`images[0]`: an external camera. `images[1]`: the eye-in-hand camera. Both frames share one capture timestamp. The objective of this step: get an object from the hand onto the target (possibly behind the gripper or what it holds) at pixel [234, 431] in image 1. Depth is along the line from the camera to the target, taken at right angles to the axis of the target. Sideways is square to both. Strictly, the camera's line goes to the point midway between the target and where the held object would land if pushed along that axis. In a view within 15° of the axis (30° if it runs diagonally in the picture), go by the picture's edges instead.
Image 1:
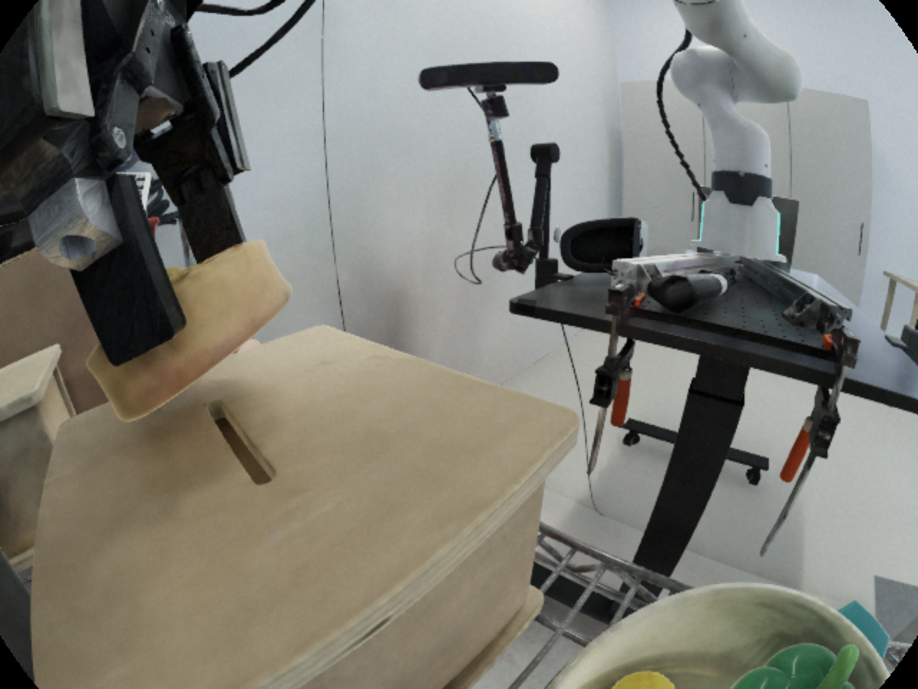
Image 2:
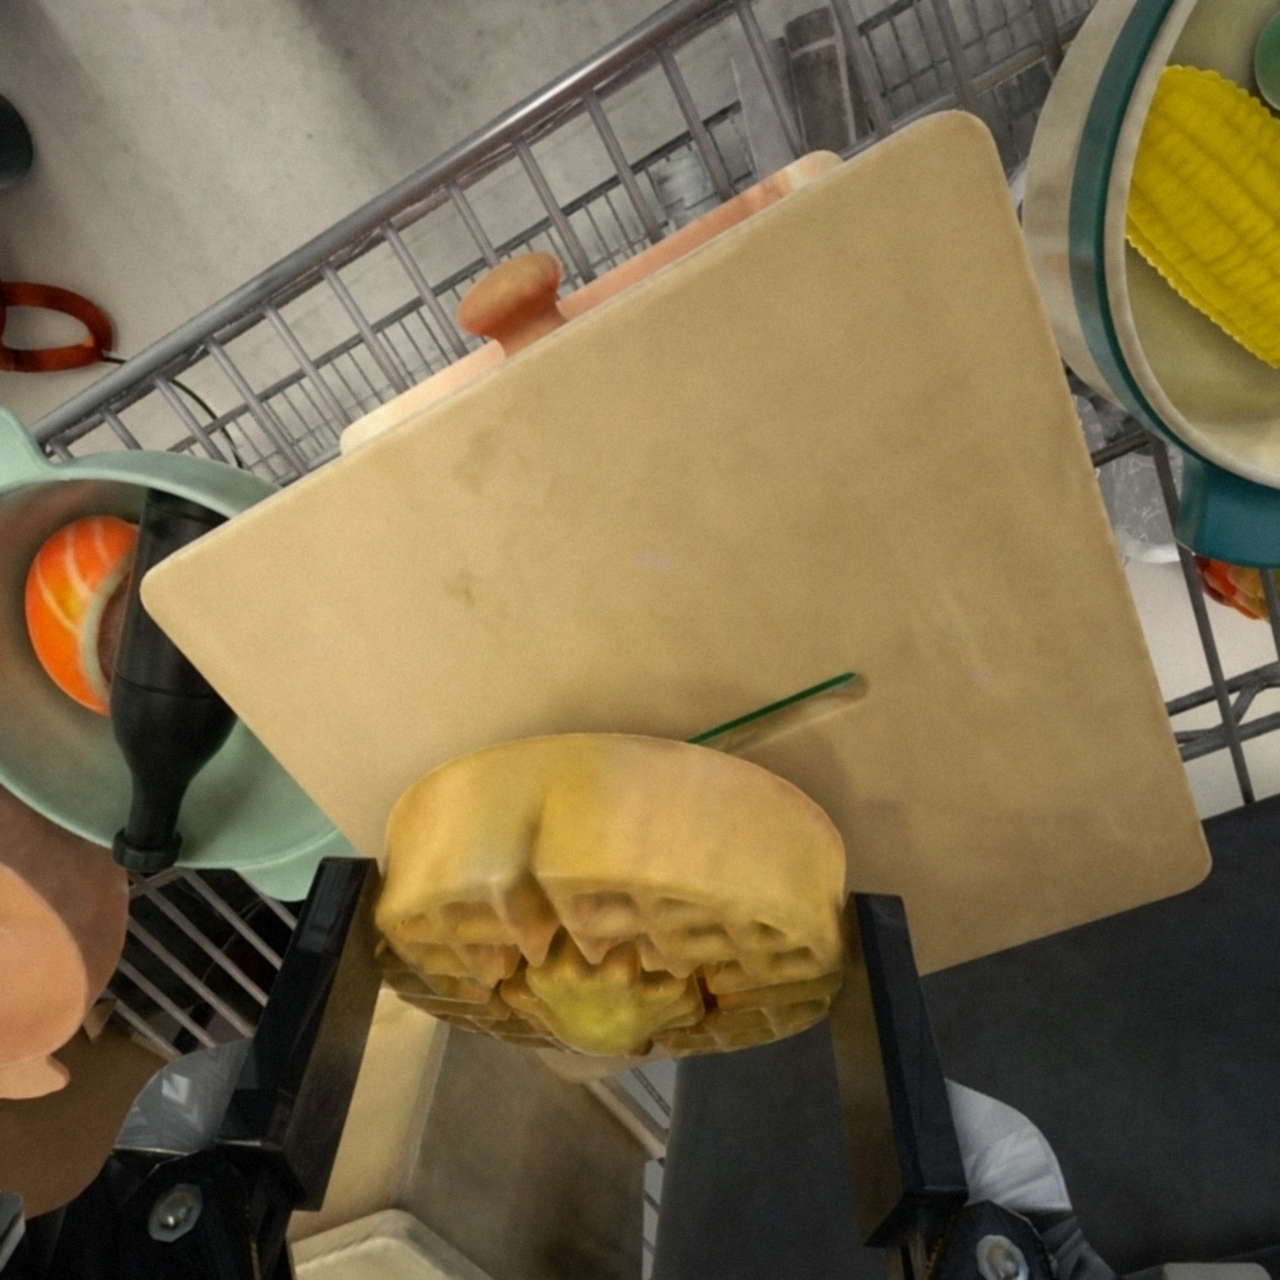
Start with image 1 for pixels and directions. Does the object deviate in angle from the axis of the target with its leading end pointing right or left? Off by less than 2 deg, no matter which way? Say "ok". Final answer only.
Right
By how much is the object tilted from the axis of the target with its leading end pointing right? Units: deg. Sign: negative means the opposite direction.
+19
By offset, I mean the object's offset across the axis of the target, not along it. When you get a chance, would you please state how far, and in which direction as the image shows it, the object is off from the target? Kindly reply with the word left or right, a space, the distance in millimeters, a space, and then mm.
left 1 mm
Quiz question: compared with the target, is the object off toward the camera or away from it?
Away from it
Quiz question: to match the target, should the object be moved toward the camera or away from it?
Toward it
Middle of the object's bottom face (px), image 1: (205, 353)
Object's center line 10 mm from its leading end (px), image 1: (189, 328)
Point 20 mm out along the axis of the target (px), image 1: (214, 372)
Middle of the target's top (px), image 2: (711, 745)
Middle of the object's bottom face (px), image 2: (615, 852)
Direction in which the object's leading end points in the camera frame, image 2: [0.05, -0.74, 0.66]
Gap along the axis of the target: 21 mm
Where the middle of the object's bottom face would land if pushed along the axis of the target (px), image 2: (621, 777)
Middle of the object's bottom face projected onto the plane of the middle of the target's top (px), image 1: (222, 409)
